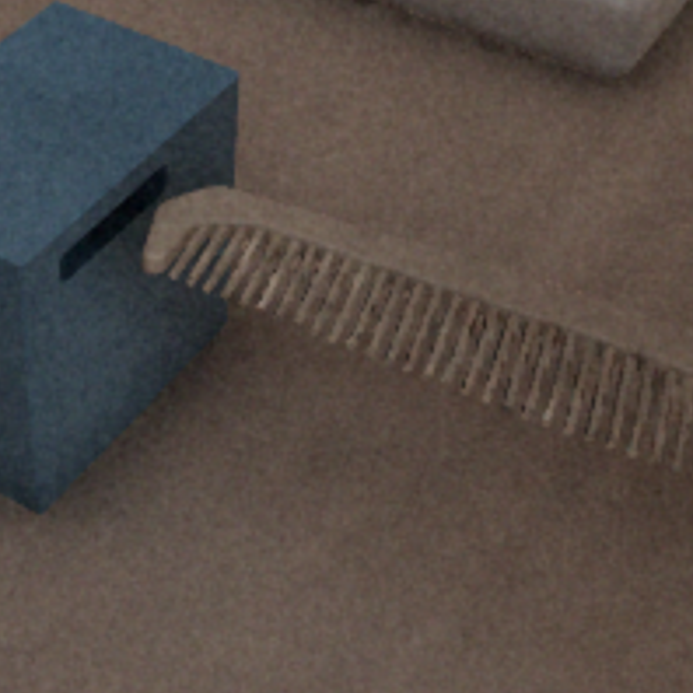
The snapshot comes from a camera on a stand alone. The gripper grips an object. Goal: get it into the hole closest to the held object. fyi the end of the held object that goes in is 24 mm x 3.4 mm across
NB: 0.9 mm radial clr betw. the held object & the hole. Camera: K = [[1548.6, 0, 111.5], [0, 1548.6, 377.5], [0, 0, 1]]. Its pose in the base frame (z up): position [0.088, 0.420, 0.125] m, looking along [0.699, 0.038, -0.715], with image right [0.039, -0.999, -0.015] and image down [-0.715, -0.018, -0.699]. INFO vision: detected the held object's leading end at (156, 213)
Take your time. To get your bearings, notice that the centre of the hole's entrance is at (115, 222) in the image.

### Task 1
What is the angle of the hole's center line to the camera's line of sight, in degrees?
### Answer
63°
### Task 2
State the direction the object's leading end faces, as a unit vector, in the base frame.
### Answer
[0.47, 0.88, 0.01]
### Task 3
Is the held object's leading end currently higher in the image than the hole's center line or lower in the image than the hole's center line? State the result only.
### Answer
Higher
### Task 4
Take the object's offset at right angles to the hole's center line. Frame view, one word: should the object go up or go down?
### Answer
down
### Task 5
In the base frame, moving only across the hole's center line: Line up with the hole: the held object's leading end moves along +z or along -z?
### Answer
-z
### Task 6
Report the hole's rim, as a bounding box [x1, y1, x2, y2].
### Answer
[59, 161, 166, 286]
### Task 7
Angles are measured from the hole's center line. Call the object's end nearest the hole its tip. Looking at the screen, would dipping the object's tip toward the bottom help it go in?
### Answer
No
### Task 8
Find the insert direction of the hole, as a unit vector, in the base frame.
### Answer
[0.56, 0.83, 0.00]
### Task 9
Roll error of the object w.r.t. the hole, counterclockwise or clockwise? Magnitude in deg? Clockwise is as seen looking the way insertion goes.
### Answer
Clockwise, 9°
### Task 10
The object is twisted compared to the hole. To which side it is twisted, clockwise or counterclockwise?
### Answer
Clockwise
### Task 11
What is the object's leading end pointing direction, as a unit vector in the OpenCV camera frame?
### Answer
[-0.87, -0.36, 0.35]
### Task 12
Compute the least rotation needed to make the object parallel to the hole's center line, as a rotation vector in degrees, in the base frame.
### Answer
[0, 0, -6]
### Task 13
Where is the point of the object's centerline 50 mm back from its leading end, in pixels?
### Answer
(497, 337)
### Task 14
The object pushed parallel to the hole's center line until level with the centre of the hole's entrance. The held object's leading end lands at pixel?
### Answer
(123, 198)
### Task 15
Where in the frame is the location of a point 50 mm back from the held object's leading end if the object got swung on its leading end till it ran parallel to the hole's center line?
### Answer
(481, 358)
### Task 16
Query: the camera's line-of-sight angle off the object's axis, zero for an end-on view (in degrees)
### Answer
69°
